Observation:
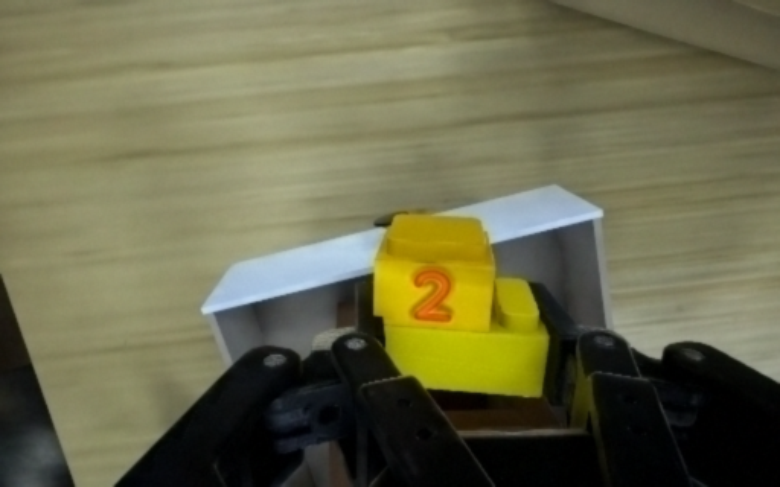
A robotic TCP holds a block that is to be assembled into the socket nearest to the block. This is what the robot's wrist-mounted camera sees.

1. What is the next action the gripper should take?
Roll the block 9.9 degrees counterclockwise, as seen from its rear end. Shift the block 6.2 mm left and 18.6 mm away from the camera. Then push it straight in.

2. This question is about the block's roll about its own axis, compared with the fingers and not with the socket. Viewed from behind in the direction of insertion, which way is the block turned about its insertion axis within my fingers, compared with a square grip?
Clockwise

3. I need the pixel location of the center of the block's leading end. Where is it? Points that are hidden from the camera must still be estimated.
x=454, y=361

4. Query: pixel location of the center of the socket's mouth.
x=434, y=381

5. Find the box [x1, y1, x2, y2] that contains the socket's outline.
[363, 356, 517, 412]

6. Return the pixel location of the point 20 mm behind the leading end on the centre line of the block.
x=459, y=302

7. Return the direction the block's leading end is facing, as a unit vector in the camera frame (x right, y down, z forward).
[-0.03, 0.95, 0.31]

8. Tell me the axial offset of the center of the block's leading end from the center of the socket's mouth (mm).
19.4 mm

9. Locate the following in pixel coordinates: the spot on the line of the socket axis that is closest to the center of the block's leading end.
x=437, y=332

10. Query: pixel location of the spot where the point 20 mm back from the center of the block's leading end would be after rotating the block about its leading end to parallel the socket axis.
x=459, y=302

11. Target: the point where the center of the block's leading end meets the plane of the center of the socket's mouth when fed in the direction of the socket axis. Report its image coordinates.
x=450, y=415
